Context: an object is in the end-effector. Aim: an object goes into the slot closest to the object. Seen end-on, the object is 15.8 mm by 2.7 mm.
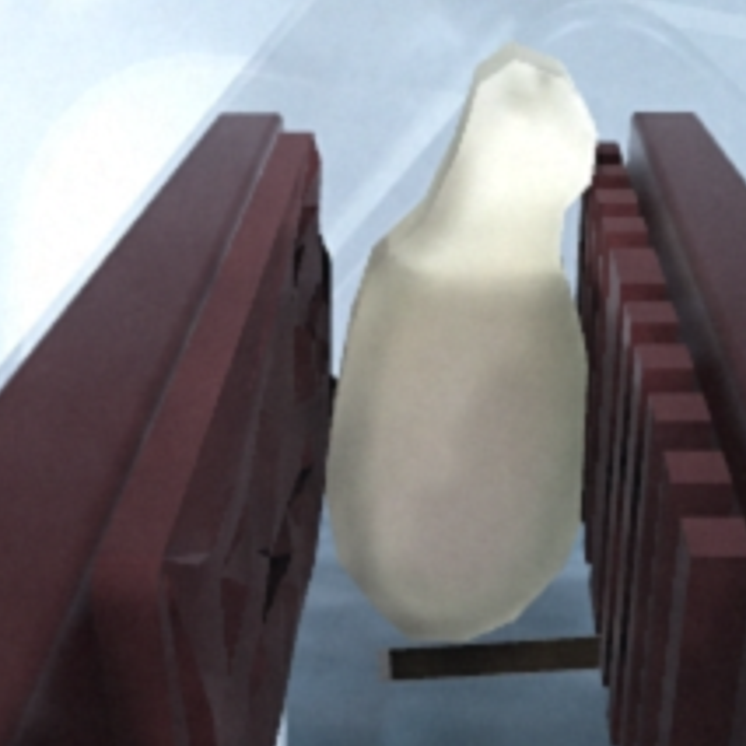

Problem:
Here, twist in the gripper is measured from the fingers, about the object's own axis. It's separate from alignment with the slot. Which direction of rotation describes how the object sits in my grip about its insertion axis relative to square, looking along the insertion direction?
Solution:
Counterclockwise
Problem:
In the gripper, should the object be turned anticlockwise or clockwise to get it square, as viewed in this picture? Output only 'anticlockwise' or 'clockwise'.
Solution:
clockwise
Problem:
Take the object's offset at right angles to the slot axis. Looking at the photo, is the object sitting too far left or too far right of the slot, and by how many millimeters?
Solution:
Too far left, 5 mm
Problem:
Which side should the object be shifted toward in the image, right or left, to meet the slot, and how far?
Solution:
Right, 5 mm
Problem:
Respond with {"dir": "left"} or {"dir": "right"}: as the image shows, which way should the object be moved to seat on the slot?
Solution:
{"dir": "right"}
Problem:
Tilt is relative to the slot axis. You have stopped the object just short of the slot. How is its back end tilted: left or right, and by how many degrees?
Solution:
Right, 8°
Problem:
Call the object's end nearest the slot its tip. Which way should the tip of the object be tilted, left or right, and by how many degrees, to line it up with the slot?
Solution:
Right, 8 degrees
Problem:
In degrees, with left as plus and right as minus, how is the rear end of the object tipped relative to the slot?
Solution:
-8°
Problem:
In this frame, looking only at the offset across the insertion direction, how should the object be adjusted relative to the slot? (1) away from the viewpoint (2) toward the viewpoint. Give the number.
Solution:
1
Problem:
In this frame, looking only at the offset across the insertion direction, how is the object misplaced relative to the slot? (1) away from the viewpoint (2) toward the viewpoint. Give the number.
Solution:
2
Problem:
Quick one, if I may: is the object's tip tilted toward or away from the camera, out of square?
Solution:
Away
